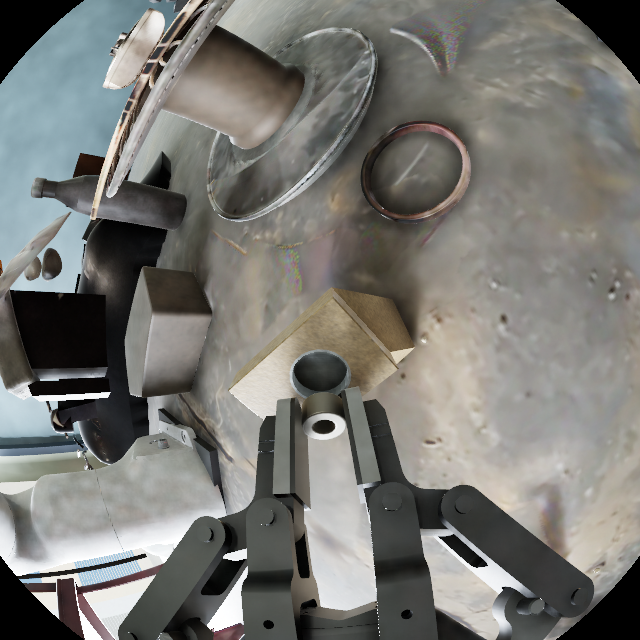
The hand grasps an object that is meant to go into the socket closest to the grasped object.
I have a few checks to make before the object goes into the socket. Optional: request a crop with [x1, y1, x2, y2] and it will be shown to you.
[250, 350, 390, 490]
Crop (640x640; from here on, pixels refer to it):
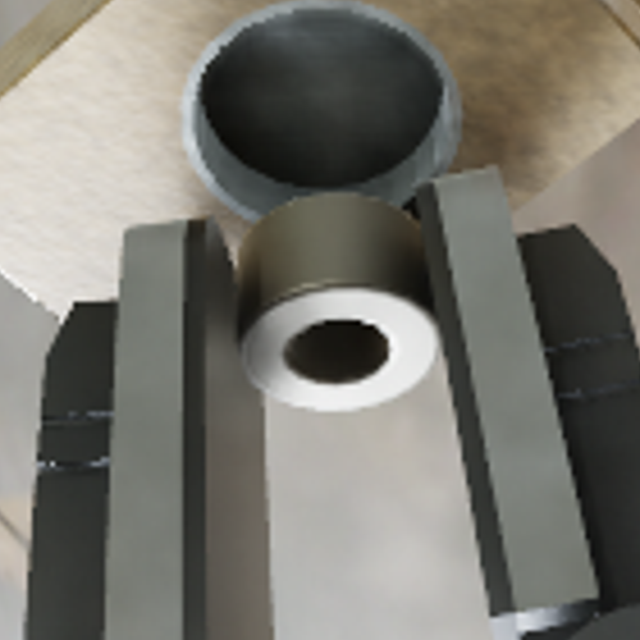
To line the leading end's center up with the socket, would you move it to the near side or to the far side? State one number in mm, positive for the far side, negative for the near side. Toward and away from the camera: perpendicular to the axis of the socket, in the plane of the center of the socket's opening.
-12
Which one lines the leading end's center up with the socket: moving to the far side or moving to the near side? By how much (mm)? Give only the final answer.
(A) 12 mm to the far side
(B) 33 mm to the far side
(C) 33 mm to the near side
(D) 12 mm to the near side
D
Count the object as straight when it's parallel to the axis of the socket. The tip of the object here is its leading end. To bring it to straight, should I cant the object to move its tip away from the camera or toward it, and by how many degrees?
Tip away from the camera, 10°
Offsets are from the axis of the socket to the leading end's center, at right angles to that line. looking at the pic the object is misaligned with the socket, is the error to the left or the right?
to the right
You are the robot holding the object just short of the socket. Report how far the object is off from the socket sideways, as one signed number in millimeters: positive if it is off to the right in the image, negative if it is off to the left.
+1 mm
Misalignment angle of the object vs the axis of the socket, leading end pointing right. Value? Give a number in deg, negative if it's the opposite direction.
-3
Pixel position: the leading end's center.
(333, 258)
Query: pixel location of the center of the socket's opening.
(321, 124)
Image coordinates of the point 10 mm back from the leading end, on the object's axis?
(340, 346)
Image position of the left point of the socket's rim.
(191, 123)
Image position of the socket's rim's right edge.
(451, 122)
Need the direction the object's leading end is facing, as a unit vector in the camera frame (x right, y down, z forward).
[-0.05, -0.49, 0.87]
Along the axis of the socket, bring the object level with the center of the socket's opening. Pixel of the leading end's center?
(333, 238)
